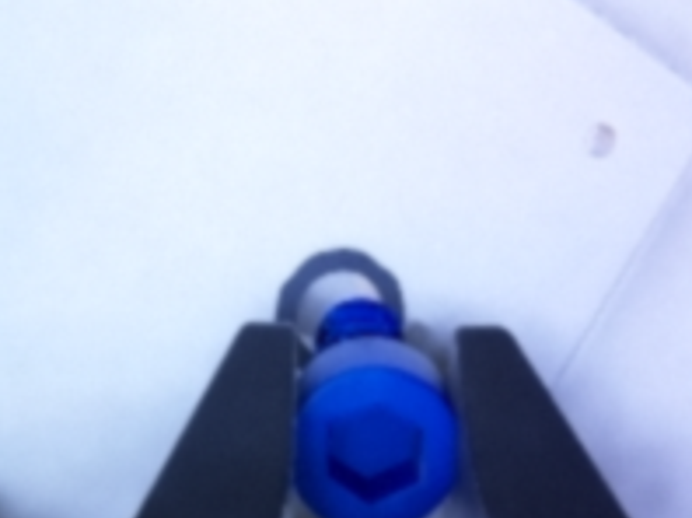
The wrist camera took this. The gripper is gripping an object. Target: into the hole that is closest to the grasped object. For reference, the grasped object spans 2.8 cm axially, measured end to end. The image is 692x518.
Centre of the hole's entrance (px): (340, 316)
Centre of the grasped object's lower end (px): (359, 339)
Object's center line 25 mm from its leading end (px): (372, 436)
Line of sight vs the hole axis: 20 deg
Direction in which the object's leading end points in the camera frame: [-0.05, -0.12, 0.99]
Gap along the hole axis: 8.0 mm
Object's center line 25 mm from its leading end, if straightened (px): (447, 421)
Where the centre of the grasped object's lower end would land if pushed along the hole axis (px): (337, 319)
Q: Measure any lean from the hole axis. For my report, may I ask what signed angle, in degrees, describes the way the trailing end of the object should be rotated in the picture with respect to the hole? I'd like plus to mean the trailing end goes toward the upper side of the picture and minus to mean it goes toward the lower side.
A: +2°
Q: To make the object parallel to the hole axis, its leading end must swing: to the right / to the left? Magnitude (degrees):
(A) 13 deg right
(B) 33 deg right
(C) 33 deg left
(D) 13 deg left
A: D
